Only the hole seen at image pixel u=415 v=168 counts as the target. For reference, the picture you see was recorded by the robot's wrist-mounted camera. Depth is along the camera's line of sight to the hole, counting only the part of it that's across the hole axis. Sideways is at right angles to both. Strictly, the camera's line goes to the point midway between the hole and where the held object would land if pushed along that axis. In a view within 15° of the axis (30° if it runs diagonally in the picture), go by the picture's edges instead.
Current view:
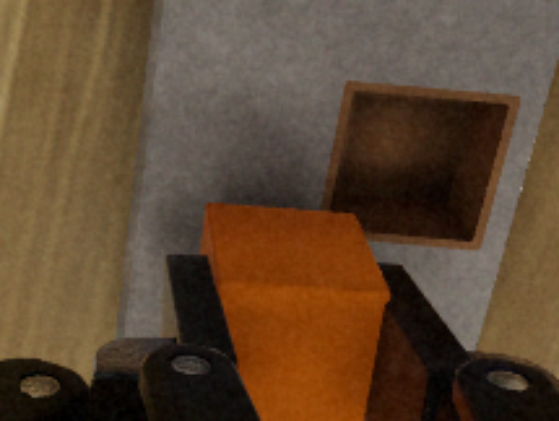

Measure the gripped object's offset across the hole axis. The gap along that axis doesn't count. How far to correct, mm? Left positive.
-30.4 mm
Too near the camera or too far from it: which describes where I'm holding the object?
Too far from it.
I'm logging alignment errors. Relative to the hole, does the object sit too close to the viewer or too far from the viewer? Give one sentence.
It sits too far from the viewer.
